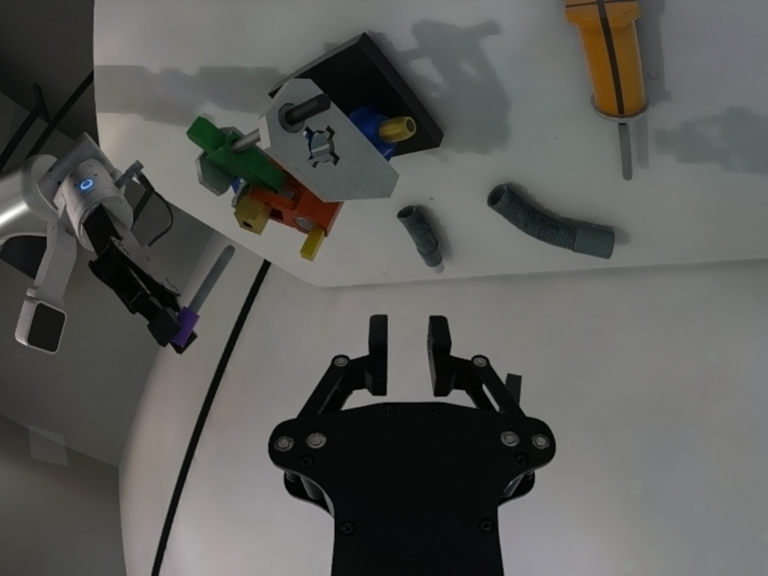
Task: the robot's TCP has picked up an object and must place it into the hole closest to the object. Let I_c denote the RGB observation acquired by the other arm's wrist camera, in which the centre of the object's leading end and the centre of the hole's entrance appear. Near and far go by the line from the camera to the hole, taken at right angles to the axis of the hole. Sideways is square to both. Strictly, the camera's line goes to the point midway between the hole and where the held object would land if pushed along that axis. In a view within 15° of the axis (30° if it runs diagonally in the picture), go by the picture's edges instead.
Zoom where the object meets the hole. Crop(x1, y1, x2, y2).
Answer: crop(200, 190, 300, 290)
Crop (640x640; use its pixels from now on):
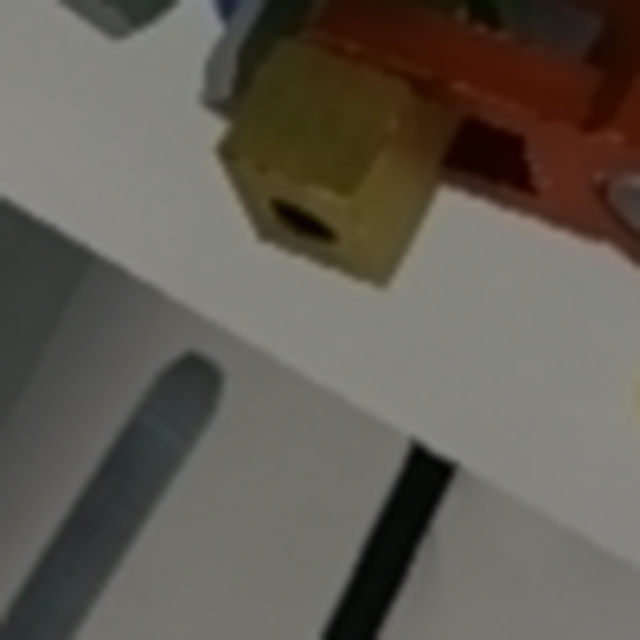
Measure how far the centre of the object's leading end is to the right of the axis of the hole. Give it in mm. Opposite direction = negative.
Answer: -2.2
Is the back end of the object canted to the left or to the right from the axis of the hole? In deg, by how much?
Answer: Left, 7 degrees
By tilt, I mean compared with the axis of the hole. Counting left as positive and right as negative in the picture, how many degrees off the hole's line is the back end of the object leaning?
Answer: 7°
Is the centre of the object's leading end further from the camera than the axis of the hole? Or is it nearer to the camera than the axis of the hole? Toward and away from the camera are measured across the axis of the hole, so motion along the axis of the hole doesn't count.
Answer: Nearer
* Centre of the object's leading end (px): (207, 361)
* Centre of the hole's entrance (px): (301, 222)
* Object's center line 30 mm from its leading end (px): (58, 594)
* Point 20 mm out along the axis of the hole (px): (223, 374)
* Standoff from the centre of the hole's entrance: 21.6 mm
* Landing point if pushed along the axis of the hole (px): (296, 192)
